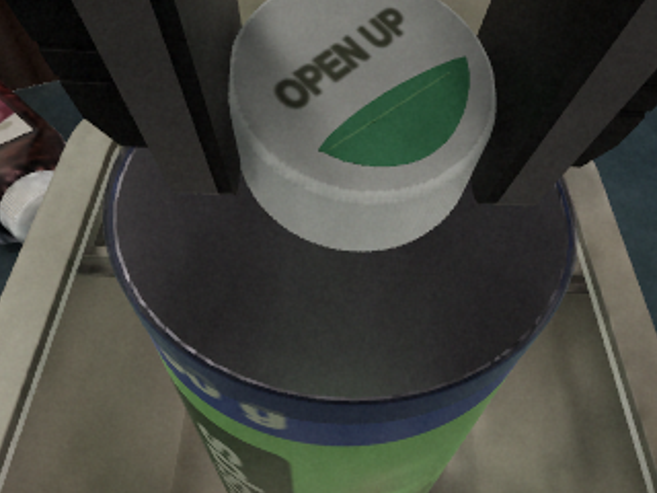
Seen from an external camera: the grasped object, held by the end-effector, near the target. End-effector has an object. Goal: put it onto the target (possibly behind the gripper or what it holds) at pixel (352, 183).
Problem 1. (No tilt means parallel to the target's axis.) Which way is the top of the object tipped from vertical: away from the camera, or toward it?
toward

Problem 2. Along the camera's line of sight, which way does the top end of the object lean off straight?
Toward the camera

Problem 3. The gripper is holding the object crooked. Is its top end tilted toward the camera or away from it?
toward

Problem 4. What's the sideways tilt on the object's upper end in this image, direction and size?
Right, 2°

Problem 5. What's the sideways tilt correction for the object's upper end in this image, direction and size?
Left, 2°

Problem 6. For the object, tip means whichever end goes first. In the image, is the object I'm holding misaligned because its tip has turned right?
No
